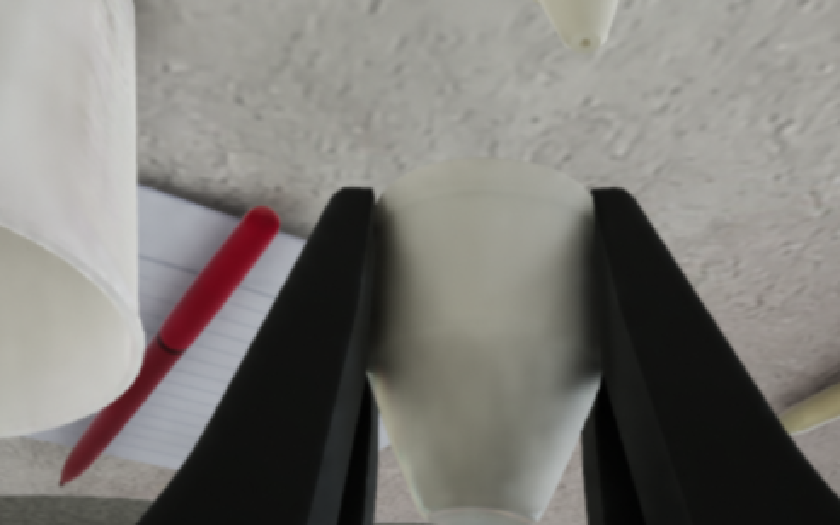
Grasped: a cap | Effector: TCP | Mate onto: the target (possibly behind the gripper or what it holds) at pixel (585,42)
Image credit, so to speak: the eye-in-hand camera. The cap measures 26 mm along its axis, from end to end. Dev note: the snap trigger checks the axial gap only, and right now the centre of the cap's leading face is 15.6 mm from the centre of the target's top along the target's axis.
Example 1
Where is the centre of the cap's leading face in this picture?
(486, 217)

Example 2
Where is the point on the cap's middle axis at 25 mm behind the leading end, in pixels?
(480, 510)

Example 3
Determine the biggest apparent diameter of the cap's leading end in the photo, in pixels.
227 px

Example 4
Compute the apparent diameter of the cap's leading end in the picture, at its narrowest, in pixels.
115 px

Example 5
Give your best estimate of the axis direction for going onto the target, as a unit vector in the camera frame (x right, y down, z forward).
[-0.02, -0.82, 0.58]

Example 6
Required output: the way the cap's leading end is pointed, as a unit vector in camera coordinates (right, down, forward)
[0.05, -0.85, 0.52]

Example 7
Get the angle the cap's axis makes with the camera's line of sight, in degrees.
60°

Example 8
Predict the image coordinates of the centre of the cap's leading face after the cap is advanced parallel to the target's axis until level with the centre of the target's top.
(477, 81)

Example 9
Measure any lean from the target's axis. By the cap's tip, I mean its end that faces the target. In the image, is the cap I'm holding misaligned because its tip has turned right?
Yes

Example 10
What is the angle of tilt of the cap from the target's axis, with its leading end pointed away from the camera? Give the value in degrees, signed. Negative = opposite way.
-3

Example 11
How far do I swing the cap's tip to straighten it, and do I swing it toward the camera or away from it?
3°, away from the camera

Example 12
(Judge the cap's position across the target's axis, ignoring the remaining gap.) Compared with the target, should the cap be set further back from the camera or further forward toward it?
Further forward

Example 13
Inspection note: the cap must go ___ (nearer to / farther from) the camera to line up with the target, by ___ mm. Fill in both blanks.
Nearer to, 3.4 mm
